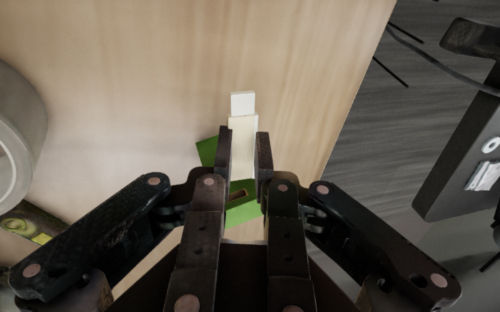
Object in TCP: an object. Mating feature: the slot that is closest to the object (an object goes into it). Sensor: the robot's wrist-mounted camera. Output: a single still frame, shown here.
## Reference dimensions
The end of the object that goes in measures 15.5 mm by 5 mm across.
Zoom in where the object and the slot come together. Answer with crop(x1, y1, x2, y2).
crop(150, 60, 320, 230)
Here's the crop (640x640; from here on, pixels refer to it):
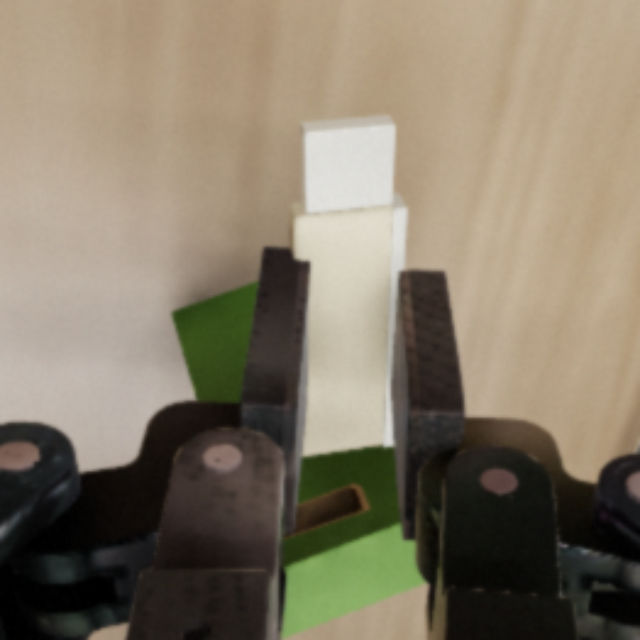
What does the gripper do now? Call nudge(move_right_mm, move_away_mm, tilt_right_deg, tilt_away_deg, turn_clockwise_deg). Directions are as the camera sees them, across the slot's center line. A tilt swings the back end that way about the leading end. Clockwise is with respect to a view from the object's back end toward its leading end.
nudge(-8.4, 4.1, -13, -2, -3)
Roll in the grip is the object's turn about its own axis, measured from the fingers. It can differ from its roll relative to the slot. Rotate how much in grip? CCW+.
-14°
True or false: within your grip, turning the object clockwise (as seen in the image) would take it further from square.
False
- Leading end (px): (344, 443)
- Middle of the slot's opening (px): (314, 514)
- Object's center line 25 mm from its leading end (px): (345, 316)
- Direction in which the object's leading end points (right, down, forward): [-0.02, 0.78, 0.62]
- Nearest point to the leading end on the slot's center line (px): (288, 443)
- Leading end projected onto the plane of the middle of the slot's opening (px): (367, 515)
